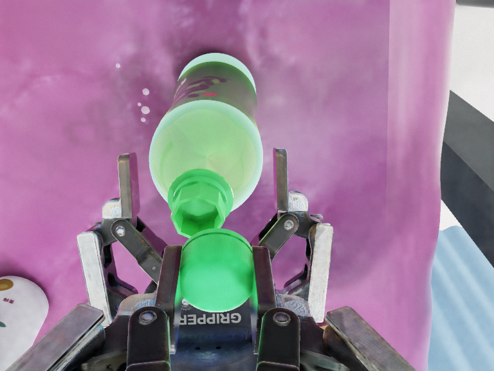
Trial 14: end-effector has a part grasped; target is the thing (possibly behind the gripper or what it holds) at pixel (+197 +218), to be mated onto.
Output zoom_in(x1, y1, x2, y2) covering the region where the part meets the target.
zoom_in(130, 130, 300, 300)
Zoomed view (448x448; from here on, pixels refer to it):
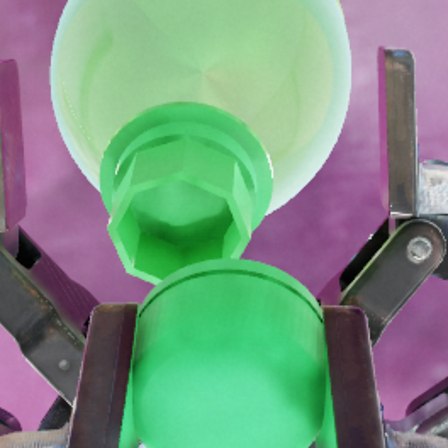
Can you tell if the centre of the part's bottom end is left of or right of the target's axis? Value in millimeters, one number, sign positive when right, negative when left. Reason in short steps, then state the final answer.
Leading end at (231, 338), target at (178, 234)
Gap along the axis ≈ 28.7 mm
Pushed straight on, it lands at (237, 237)
Its miss has a component of 58.8 px right
Scale that way ≈ 5.82 px/mm
Offset = 58.8 / 5.82 = 10.1 mm
Answer: 10.1
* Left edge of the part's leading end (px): (133, 329)
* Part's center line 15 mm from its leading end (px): (226, 404)
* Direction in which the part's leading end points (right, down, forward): [-0.02, -0.49, 0.87]
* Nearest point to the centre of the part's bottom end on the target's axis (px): (164, 334)
